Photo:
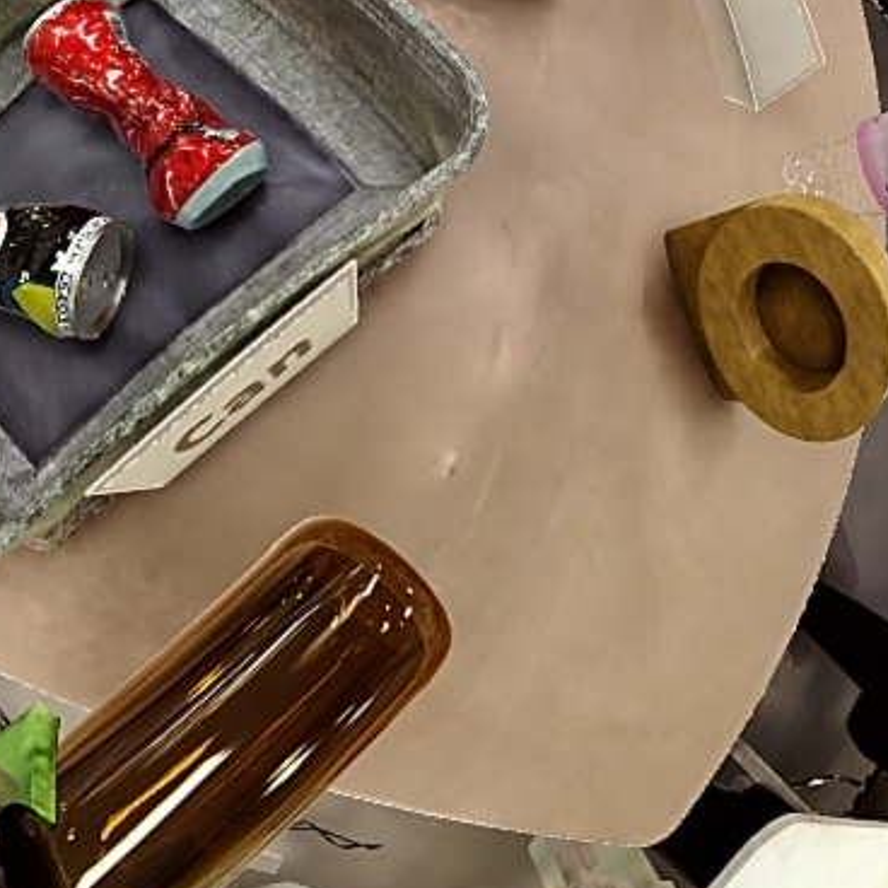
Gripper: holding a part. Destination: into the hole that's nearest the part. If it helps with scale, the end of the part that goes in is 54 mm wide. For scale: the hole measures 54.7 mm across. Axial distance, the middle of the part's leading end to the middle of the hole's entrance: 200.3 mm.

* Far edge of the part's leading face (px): (362, 601)
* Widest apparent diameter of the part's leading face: 183 px
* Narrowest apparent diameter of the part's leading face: 66 px
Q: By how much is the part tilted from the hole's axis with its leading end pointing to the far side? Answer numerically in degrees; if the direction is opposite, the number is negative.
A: 8
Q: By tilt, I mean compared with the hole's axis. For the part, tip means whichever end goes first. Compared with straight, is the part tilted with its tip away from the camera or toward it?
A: It's tilted with its tip away from the camera.
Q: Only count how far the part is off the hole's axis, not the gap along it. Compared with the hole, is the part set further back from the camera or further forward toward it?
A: Further back
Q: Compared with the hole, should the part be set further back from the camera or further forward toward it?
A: Further forward
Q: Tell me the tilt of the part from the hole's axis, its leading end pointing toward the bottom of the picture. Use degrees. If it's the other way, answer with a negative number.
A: -16
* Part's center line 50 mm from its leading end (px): (245, 720)
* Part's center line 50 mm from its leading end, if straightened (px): (213, 674)
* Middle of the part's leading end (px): (383, 582)
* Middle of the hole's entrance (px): (790, 328)
